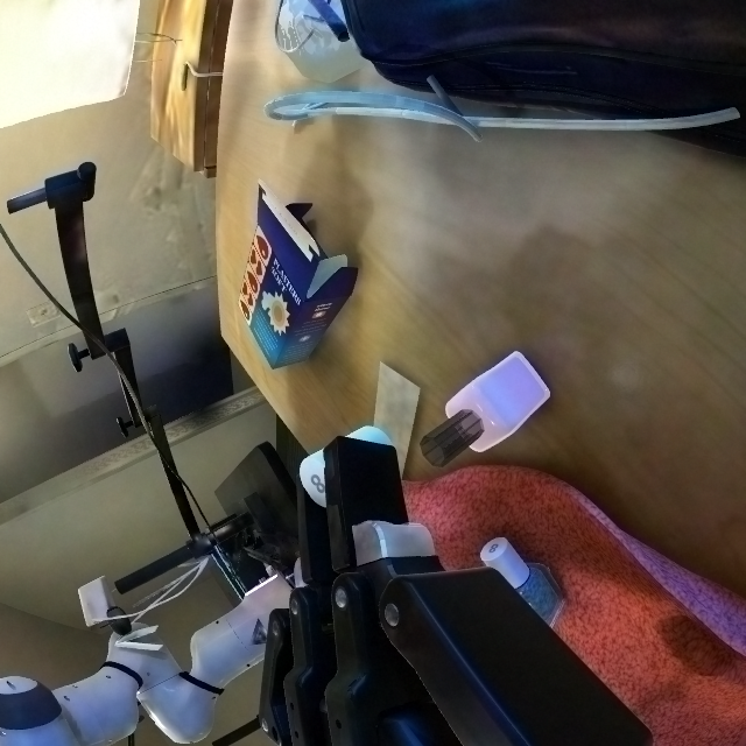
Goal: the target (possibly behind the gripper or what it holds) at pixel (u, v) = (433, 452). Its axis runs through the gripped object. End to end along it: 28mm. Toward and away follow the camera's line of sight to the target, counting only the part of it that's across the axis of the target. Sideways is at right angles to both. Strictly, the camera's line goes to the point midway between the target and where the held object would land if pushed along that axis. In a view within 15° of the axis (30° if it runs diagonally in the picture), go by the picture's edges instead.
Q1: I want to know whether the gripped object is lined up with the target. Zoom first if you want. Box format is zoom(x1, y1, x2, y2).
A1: zoom(260, 330, 490, 560)
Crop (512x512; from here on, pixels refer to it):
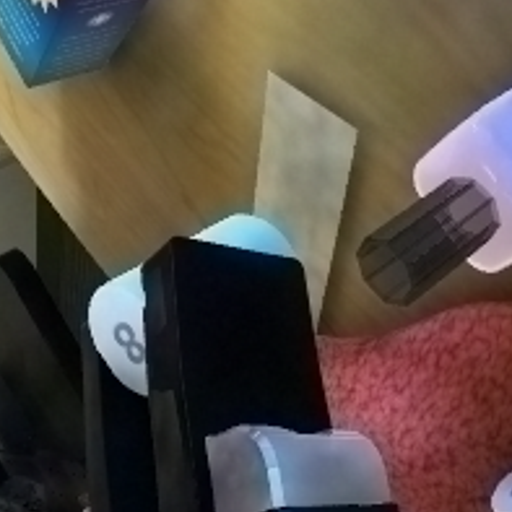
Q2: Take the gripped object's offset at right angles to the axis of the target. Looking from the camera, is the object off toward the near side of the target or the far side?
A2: Far side
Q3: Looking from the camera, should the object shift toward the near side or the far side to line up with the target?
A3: Near side
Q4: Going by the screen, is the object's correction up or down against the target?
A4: The correction is down on the screen.
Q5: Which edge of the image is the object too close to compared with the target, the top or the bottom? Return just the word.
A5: top
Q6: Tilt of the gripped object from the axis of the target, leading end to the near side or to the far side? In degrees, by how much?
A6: 15.3 deg to the far side
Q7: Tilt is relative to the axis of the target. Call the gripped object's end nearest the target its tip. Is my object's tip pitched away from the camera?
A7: Yes.
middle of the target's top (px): (386, 272)
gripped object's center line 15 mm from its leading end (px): (191, 306)
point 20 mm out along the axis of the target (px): (300, 335)
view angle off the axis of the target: 53.9 deg
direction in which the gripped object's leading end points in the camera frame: [0.61, -0.23, 0.76]
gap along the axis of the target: 18.5 mm
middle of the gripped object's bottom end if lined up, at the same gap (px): (307, 330)
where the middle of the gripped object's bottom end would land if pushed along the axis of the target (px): (336, 215)
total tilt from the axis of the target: 15.4 deg
